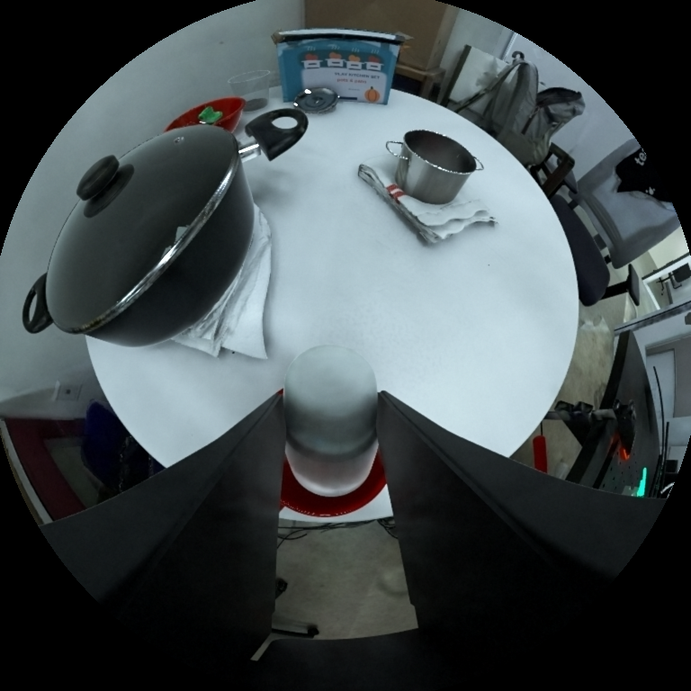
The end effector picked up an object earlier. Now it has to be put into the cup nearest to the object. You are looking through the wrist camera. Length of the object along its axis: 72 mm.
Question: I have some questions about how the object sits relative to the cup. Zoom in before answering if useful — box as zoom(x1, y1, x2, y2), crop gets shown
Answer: zoom(150, 280, 480, 610)
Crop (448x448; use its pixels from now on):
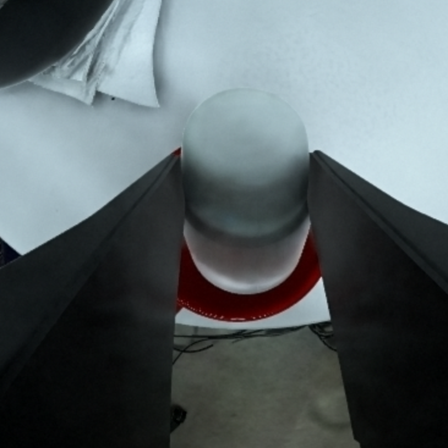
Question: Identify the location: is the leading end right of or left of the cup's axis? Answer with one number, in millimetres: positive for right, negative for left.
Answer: 4
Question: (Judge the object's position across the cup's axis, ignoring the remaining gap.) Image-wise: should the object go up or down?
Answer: Down
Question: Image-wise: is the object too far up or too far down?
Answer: Too far up
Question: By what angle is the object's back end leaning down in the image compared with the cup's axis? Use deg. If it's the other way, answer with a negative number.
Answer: -28
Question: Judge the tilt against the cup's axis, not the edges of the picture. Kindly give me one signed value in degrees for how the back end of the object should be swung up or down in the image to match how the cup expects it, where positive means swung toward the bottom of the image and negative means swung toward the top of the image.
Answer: +28°
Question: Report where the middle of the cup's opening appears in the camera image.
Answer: (235, 233)
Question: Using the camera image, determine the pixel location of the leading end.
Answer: (245, 239)
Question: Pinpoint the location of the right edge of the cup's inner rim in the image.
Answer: (327, 231)
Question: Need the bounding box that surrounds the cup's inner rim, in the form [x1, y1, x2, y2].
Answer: [145, 143, 326, 314]
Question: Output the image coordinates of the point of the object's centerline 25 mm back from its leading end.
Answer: (246, 221)
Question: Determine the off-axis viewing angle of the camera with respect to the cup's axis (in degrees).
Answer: 13
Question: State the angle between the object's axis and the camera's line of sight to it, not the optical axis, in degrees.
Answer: 14
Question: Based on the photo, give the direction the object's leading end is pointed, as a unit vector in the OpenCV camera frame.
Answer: [-0.06, 0.64, 0.77]
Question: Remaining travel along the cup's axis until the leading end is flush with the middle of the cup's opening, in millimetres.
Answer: Can't tell exactly when looking along the axis: probably 7 to 23 mm. A look from the side would settle it.
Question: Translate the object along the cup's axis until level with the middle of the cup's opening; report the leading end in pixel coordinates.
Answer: (245, 231)
